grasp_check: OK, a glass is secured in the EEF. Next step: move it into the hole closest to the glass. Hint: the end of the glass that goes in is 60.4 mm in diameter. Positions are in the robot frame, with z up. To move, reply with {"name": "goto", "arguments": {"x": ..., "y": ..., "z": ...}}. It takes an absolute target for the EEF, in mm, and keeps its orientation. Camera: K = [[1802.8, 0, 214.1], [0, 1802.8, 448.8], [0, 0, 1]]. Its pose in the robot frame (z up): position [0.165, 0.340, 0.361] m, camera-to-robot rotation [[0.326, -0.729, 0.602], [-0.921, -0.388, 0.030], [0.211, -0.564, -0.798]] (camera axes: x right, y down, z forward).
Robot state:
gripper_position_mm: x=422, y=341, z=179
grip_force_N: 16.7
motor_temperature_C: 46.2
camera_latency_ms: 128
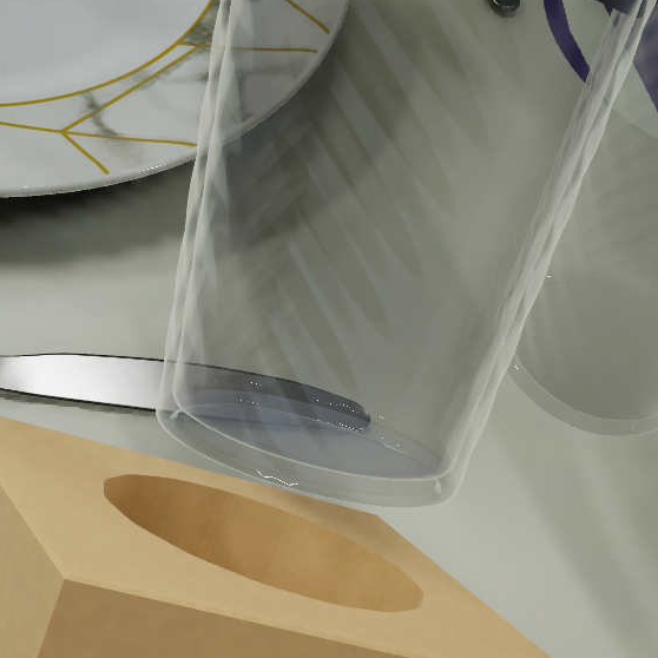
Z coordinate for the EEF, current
179 mm

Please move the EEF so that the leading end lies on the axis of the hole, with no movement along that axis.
{"name": "goto", "arguments": {"x": 424, "y": 343, "z": 177}}

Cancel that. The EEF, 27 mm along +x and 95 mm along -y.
{"name": "goto", "arguments": {"x": 449, "y": 246, "z": 179}}
